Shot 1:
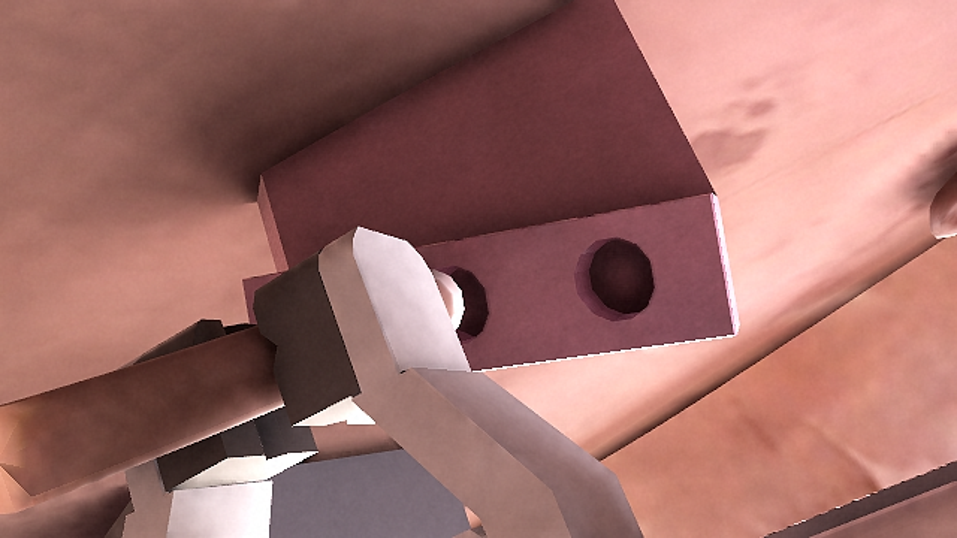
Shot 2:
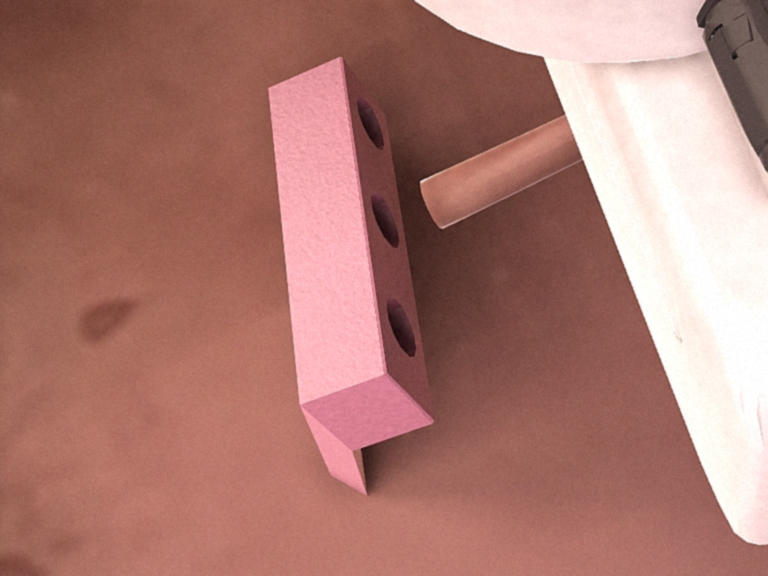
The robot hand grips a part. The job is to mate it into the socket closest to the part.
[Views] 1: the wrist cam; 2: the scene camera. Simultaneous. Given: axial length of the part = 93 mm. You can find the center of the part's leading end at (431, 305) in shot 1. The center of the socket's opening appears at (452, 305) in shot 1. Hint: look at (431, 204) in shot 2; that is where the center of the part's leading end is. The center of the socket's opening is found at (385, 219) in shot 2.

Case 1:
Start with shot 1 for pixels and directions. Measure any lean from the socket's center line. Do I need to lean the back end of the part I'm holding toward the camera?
Yes.
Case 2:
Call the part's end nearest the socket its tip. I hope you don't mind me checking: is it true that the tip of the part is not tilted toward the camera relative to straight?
No
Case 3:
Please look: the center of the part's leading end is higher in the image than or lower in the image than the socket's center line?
higher
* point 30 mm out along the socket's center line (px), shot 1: (390, 320)
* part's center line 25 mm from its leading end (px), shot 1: (364, 318)
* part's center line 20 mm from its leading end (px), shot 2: (512, 169)
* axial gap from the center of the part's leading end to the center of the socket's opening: 11 mm
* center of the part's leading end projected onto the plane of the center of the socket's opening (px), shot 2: (387, 222)
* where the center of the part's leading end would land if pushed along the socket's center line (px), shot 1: (452, 300)
